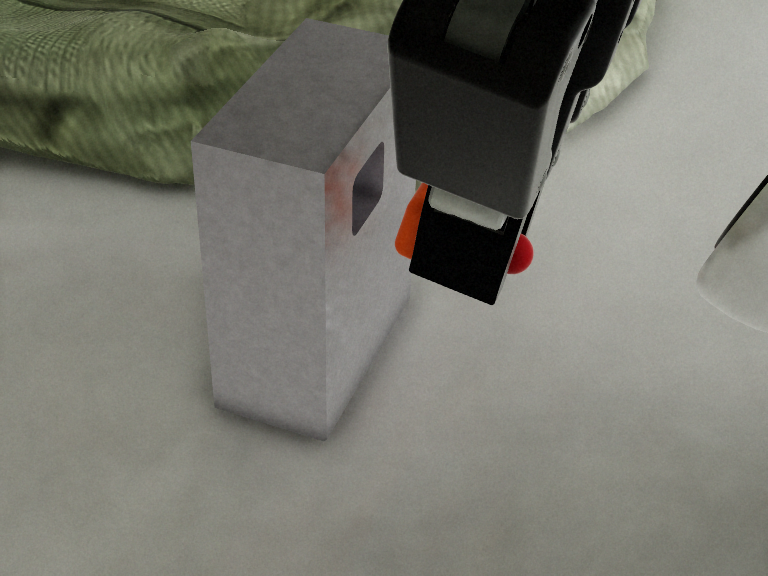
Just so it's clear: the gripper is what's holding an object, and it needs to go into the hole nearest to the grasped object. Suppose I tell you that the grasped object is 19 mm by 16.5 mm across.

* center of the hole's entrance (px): (368, 188)
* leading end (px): (410, 207)
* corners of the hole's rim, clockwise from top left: (384, 136), (382, 195), (351, 241), (352, 180)
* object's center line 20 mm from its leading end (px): (488, 242)
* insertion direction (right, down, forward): [-0.93, -0.25, 0.27]
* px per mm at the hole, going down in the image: 4.3
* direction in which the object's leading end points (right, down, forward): [-0.90, -0.42, 0.10]
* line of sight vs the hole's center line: 73°
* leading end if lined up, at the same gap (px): (410, 198)
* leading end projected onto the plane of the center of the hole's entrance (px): (368, 197)

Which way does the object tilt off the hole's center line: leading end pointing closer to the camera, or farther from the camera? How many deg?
9° closer

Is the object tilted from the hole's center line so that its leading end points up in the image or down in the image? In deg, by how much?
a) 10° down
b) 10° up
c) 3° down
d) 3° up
b

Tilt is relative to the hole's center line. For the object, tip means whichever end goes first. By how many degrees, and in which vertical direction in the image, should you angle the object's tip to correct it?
10° down

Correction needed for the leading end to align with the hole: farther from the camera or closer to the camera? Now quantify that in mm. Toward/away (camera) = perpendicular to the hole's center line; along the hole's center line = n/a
2.0 mm closer

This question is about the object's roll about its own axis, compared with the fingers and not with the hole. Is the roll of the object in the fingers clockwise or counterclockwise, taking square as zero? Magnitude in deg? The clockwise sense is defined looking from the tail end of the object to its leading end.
0°
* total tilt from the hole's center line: 13°
